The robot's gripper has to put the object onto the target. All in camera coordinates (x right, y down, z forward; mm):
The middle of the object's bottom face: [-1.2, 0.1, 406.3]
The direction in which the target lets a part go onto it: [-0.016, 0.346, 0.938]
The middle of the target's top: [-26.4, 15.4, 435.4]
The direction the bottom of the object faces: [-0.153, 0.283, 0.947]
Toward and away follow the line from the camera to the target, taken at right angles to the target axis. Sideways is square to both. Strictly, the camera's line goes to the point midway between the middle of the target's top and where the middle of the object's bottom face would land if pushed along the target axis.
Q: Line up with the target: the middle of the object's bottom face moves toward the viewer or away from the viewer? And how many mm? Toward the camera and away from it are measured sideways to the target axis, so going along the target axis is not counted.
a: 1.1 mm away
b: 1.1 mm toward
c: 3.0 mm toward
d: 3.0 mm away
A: c

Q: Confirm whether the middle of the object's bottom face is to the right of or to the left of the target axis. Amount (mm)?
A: 24.9 mm right

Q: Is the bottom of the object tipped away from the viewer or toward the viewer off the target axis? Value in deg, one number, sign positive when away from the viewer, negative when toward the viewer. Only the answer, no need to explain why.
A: 4

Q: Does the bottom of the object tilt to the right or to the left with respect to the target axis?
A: left
